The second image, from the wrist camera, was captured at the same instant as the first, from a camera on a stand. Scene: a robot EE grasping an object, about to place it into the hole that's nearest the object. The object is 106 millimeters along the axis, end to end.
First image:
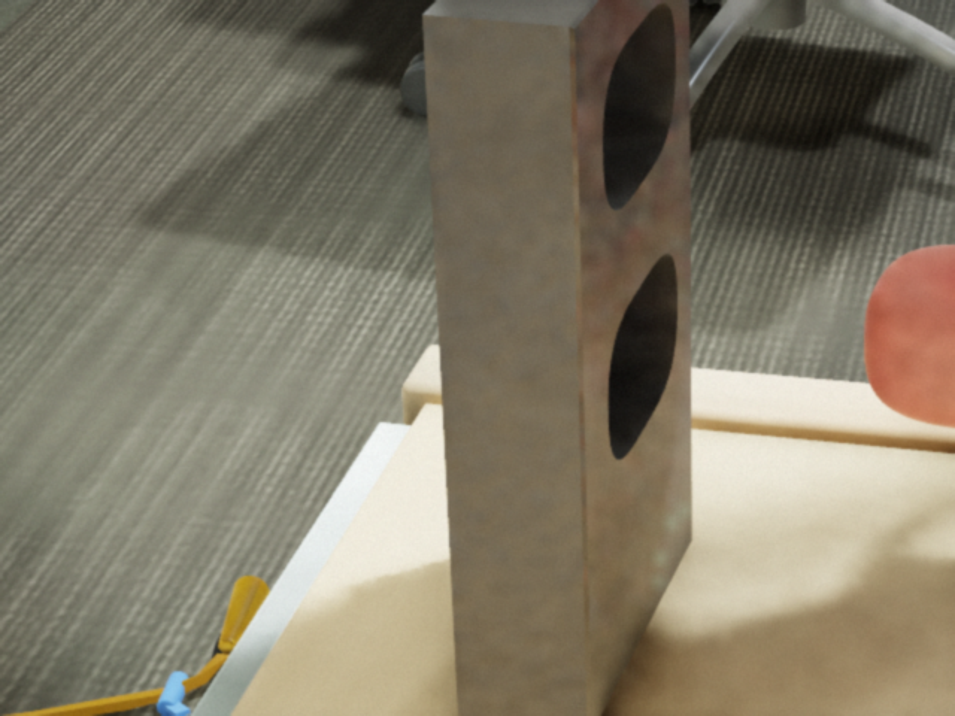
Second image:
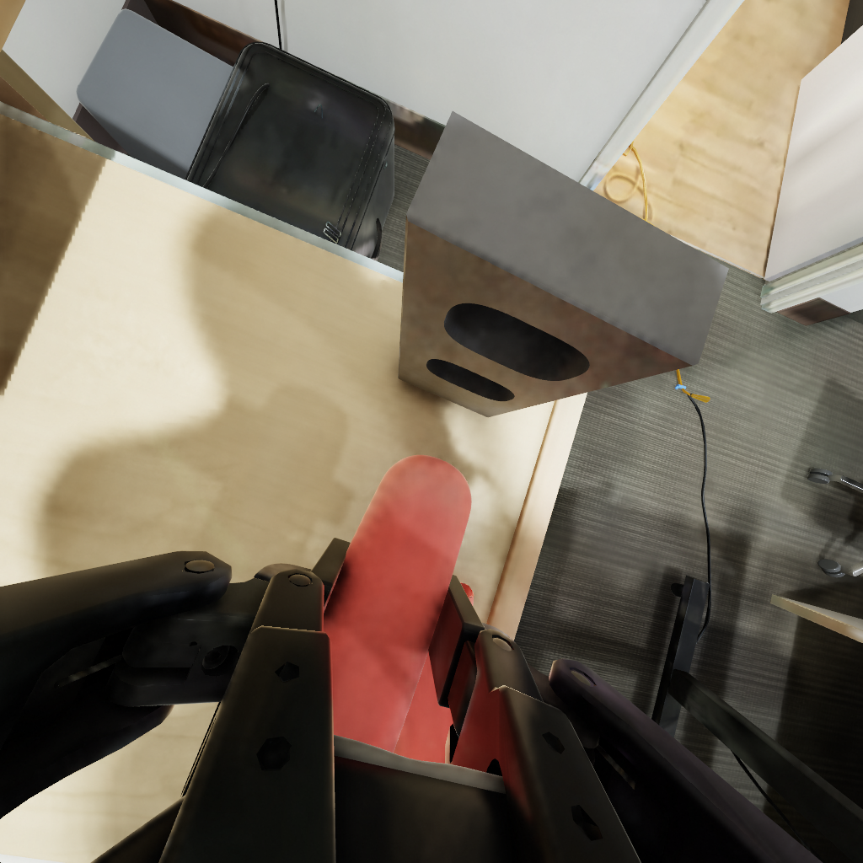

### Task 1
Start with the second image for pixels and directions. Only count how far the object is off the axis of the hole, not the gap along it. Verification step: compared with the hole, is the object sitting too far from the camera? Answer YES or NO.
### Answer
NO
